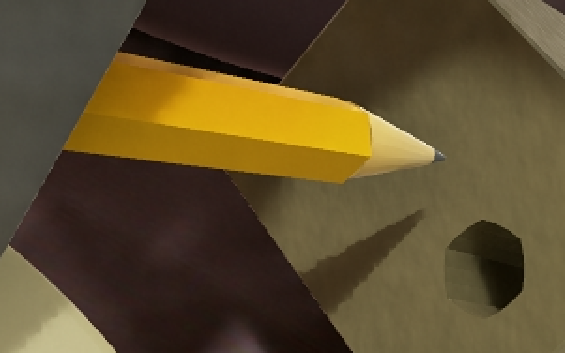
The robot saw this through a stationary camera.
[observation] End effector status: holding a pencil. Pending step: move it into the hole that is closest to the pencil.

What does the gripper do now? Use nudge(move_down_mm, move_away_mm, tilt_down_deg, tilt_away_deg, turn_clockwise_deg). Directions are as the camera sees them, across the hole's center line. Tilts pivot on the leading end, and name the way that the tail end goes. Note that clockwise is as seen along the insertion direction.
nudge(9.9, -3.8, -6, 1, 0)
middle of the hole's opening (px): [483, 268]
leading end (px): [443, 158]
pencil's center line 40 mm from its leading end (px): [151, 109]
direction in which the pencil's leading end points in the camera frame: [0.54, 0.09, 0.84]
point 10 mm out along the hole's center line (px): [432, 256]
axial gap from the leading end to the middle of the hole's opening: 0.8 cm
